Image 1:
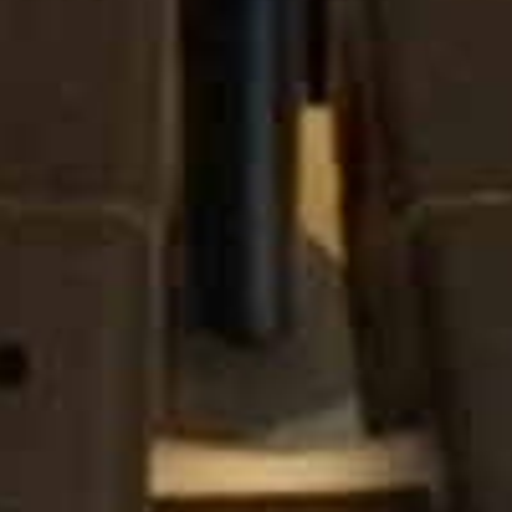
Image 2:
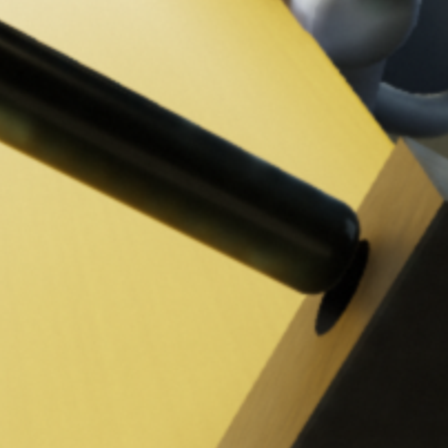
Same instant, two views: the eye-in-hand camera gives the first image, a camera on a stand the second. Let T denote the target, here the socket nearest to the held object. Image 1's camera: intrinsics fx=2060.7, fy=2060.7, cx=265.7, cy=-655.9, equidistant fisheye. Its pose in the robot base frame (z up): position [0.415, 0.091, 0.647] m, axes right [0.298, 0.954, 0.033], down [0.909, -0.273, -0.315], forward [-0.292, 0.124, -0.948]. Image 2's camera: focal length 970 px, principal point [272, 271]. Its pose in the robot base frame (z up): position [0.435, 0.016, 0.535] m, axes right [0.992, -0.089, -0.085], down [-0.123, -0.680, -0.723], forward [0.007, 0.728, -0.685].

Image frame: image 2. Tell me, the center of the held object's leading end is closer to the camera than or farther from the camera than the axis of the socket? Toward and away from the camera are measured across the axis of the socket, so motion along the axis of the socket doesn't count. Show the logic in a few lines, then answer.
Image 2: leading end at [345, 260], socket at [341, 287]
Image 1: leading end at [241, 319], socket at [236, 307]
Let g be the gap along the axis, d the offset away from image 2's camera, and s the offset downward in image 2
s ≈ -2.6 mm
In image 2 it looks 0.8 mm out along the axis: 0.97 g + 0.26 d = 0.8
In image 1 it looks 0.4 mm across the axis (right is positive): 0.72 d - 0.69 s = 0.4
Solving: g = 1.3 mm, d = -1.9 mm
=> Closer
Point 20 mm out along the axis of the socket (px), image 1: [235, 122]
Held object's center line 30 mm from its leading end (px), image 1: [238, 28]
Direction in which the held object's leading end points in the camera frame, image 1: [0.00, 0.97, 0.23]
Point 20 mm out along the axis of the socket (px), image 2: [165, 197]
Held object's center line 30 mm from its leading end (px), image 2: [69, 117]
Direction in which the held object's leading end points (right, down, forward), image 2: [0.88, 0.44, 0.20]
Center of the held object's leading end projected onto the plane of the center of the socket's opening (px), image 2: [357, 266]
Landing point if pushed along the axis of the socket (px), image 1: [241, 331]

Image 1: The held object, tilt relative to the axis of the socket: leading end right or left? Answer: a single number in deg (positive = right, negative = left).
0
